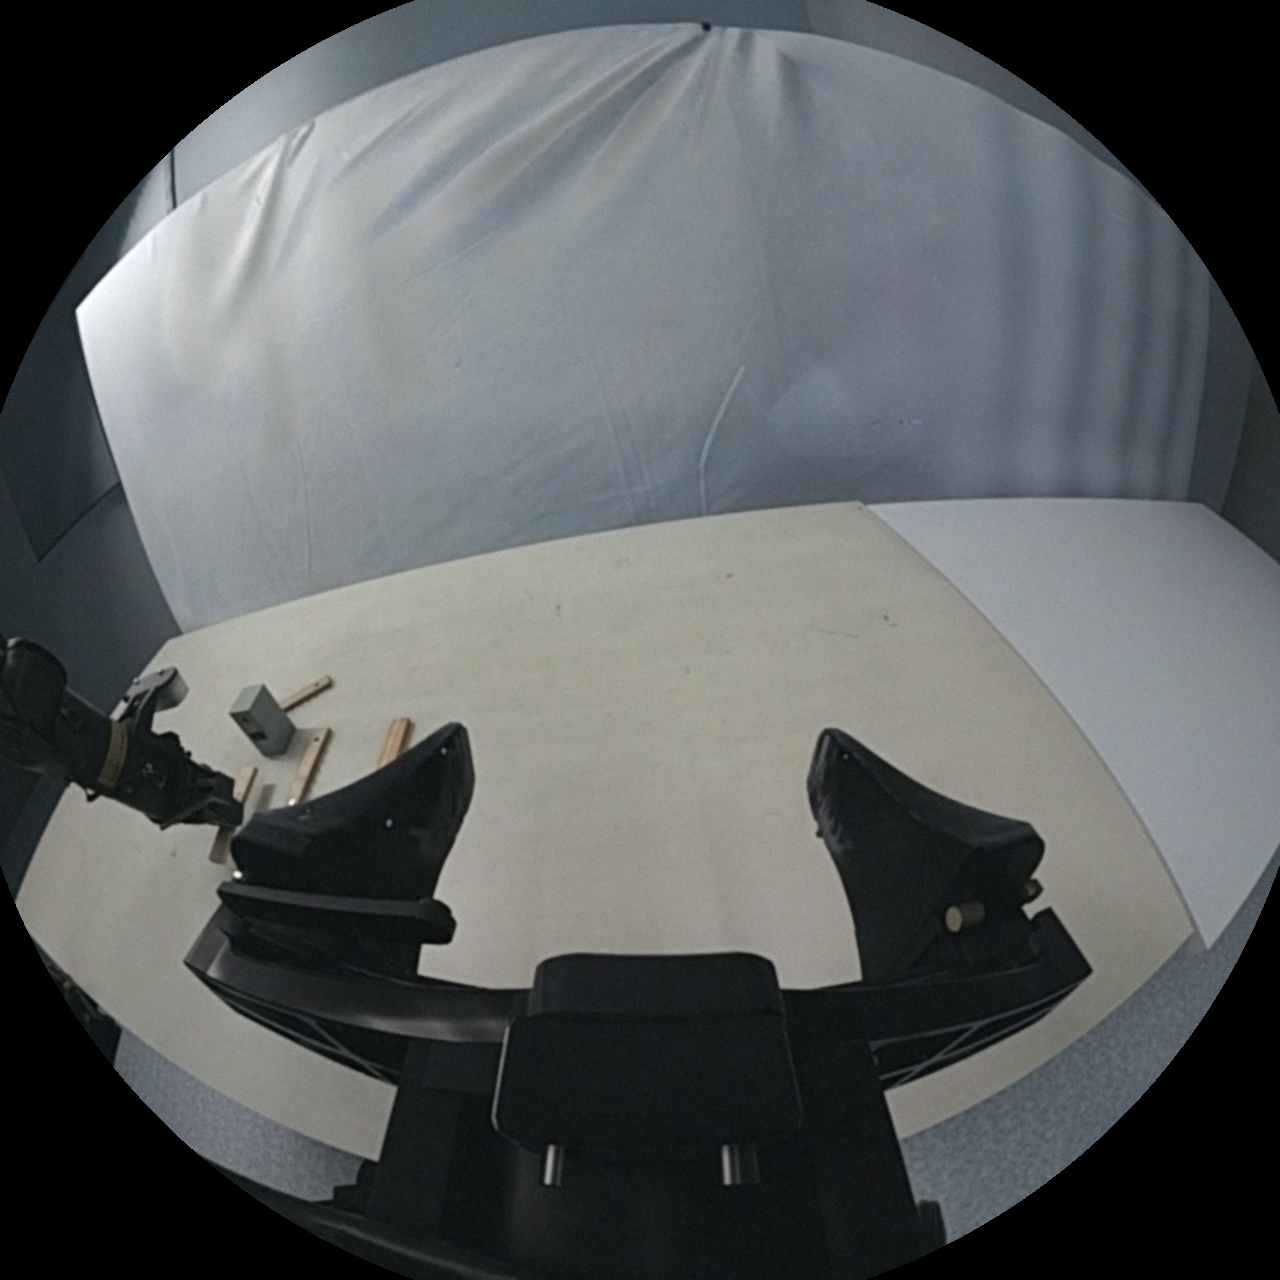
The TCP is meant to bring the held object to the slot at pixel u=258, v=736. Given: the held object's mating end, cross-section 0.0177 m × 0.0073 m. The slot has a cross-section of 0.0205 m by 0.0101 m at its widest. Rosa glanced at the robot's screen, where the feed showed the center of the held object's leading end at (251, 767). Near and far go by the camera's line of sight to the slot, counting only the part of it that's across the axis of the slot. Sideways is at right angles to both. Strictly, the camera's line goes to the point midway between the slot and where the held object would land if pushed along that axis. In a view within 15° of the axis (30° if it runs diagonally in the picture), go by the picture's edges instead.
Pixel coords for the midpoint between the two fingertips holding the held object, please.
(234, 814)
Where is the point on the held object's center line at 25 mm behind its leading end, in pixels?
(242, 787)
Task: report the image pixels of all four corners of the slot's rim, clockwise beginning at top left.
(249, 733), (261, 732), (267, 738), (255, 740)
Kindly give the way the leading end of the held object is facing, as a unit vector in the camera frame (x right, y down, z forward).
[-0.16, -0.61, 0.78]
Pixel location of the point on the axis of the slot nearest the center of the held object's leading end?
(246, 761)
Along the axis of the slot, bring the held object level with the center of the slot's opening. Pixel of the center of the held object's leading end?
(262, 742)
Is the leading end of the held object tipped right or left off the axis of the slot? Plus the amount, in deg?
1° left
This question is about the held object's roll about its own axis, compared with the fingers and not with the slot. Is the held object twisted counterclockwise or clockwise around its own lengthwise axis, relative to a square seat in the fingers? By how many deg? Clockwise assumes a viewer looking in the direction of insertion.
Hard to tell from this view: somewhere between 11° clockwise and 17° counterclockwise. A closer look or another angle would help.
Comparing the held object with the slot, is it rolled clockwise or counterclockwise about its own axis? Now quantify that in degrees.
Can't tell exactly from this view: somewhere between 20° clockwise and 8° counterclockwise. I'd look again from closer, or from another side.
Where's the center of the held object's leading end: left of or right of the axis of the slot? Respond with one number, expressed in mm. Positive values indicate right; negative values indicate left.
7.0
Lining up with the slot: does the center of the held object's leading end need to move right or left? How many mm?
7.0 mm left
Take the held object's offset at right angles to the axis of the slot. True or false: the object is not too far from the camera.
False
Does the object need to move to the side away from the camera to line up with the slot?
No
